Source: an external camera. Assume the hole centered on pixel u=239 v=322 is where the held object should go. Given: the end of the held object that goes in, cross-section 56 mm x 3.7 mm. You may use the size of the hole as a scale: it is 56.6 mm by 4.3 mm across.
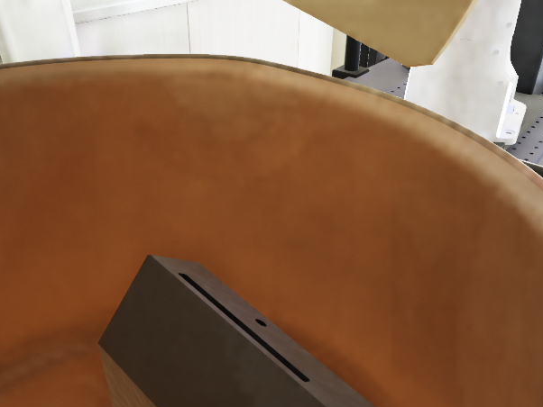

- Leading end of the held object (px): [337, 30]
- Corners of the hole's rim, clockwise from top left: [176, 272], [185, 273], [311, 380], [304, 382]
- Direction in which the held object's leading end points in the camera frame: [-0.48, 0.83, 0.29]
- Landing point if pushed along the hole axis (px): [173, 312]

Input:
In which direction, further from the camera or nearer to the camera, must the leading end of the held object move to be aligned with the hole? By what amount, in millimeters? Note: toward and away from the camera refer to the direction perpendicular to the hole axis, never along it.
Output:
Further, 19.8 mm

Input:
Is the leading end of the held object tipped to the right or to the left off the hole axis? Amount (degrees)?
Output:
Right, 1°

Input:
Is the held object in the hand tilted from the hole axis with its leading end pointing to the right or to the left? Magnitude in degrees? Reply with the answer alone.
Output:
Right, 1°

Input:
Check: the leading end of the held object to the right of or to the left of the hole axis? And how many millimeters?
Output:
Left, 17.6 mm

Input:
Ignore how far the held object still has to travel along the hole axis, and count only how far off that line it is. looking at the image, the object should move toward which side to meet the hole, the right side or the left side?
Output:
the right side

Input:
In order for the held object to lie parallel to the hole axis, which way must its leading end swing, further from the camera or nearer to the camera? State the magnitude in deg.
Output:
Nearer, 11°

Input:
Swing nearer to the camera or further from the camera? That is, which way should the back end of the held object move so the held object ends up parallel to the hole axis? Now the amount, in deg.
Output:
Further, 11°
